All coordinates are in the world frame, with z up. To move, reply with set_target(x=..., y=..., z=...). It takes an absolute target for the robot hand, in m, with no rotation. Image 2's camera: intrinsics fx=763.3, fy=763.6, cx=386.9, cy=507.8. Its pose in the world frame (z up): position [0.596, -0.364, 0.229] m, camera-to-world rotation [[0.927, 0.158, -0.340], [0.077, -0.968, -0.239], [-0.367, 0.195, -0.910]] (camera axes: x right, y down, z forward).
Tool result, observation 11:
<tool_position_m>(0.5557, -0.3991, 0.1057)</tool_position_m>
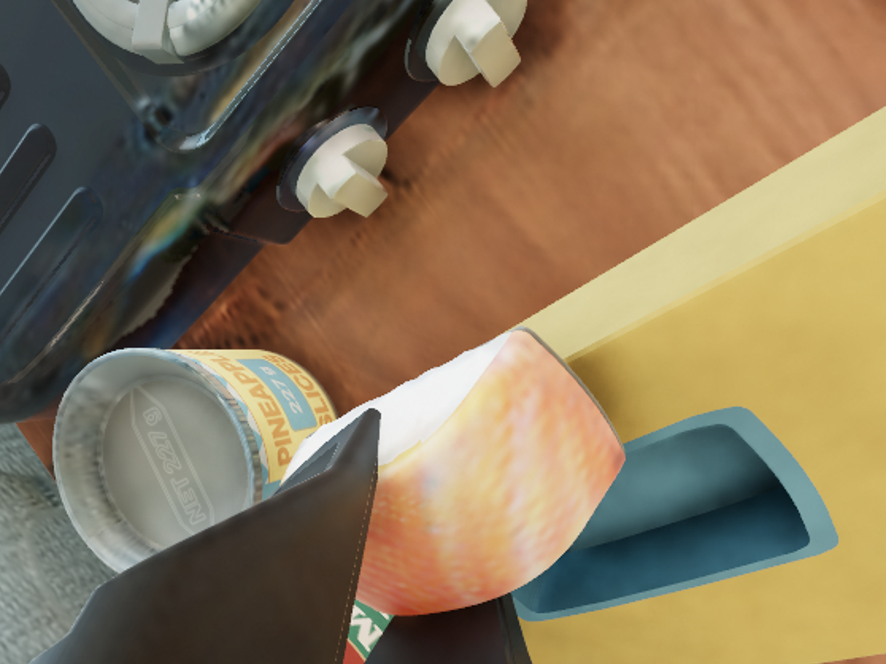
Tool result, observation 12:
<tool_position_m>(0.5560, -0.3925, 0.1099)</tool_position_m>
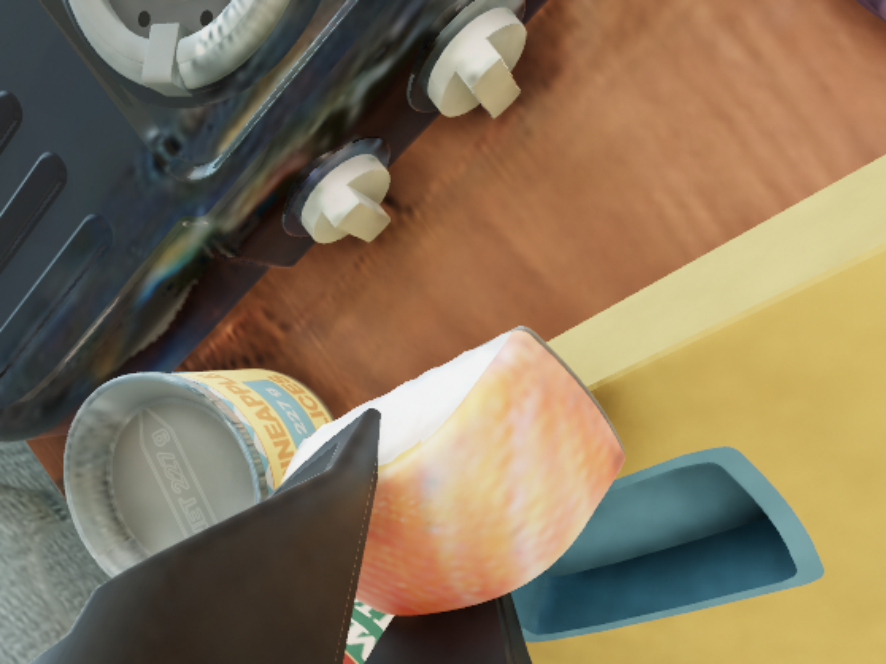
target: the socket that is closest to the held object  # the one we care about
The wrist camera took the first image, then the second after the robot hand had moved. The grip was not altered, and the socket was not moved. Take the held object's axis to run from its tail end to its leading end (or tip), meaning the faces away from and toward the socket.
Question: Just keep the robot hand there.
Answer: set_target(x=0.5560, y=-0.3925, z=0.1099)

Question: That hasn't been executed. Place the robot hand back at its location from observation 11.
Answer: set_target(x=0.5557, y=-0.3991, z=0.1057)
